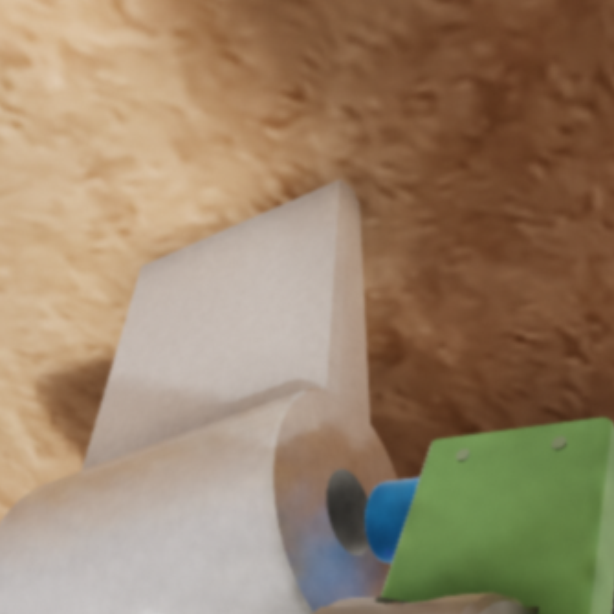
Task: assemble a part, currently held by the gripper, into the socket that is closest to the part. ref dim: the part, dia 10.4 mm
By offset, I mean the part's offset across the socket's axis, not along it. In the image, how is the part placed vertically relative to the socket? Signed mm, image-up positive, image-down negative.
-2.4 mm
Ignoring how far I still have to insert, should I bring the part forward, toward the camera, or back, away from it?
I should bring it forward.
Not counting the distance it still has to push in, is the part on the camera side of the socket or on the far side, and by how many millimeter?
On the far side, 3.7 mm.
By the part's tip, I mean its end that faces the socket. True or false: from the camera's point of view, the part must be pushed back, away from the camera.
False
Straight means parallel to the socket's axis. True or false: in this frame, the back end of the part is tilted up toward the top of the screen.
False
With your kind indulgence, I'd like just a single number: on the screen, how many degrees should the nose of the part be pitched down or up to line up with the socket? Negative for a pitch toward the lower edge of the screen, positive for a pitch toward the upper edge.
-9°
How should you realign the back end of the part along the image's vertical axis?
Tilt it up
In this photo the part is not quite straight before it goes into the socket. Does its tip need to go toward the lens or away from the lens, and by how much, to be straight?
Toward the lens, 6°
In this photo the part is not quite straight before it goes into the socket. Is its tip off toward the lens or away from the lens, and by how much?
Away from the lens, 6°
